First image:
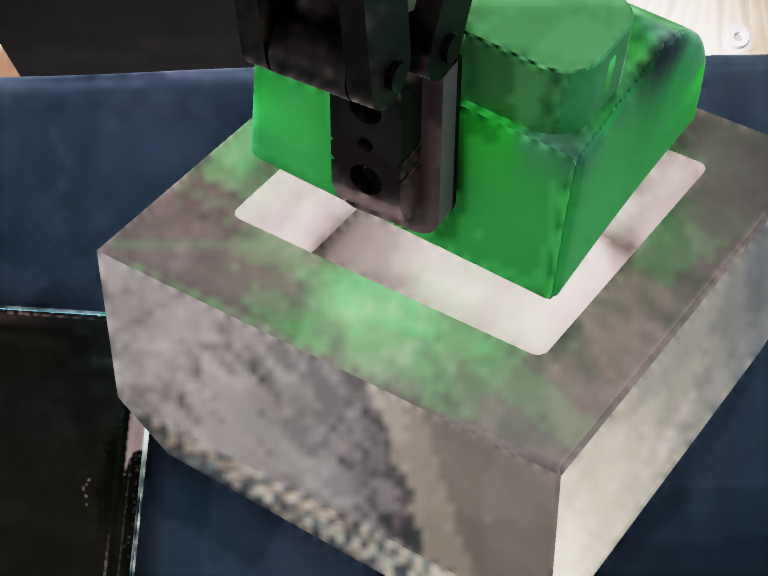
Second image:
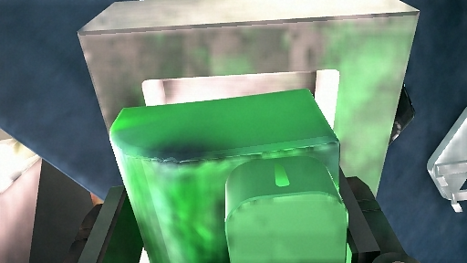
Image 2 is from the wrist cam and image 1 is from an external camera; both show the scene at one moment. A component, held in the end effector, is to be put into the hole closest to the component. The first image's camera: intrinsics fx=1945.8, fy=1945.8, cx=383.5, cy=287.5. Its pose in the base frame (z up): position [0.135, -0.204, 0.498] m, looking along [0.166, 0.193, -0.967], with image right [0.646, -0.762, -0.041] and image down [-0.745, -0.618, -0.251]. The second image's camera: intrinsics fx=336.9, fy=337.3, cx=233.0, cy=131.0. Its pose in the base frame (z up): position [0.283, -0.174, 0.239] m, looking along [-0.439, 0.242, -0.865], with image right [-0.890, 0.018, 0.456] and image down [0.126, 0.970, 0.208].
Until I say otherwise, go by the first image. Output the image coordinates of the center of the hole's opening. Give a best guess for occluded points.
(471, 189)

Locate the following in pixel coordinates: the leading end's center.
(475, 136)

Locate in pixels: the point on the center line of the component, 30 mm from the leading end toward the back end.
(493, 17)

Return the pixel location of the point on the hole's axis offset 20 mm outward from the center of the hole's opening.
(474, 109)

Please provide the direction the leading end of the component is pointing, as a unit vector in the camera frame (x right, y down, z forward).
[-0.08, 0.68, 0.73]

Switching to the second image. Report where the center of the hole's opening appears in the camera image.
(244, 161)

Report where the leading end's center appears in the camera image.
(226, 181)

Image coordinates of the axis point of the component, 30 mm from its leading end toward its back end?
(226, 242)

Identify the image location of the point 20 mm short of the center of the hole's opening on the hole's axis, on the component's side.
(246, 198)

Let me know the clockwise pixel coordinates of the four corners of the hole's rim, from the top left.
(140, 80), (340, 69), (321, 221), (173, 228)

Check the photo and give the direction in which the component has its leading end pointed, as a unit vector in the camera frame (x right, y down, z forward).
[-0.01, -0.45, 0.89]

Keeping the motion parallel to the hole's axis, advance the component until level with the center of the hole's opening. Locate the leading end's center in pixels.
(226, 169)

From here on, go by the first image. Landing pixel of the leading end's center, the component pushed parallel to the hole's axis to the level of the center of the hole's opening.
(474, 164)

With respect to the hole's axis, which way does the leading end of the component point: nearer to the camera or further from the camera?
Further

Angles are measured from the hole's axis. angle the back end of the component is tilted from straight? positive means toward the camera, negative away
+4°

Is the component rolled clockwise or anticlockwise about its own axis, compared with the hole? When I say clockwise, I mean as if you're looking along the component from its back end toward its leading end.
Anticlockwise

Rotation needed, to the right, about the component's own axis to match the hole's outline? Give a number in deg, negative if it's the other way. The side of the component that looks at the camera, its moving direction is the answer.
-3

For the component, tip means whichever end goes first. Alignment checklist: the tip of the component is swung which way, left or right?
left

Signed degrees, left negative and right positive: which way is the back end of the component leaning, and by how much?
+5°

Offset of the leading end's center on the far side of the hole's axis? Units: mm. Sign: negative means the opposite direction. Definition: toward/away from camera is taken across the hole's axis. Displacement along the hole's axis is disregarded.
7.7

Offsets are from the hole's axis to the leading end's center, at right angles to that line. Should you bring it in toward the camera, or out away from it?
In toward the camera

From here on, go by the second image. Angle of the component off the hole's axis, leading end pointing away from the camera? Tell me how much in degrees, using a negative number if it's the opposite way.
6

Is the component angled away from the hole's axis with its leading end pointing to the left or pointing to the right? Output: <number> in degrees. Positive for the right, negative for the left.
0

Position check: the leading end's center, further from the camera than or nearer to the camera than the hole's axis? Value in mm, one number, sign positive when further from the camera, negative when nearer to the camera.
3.8
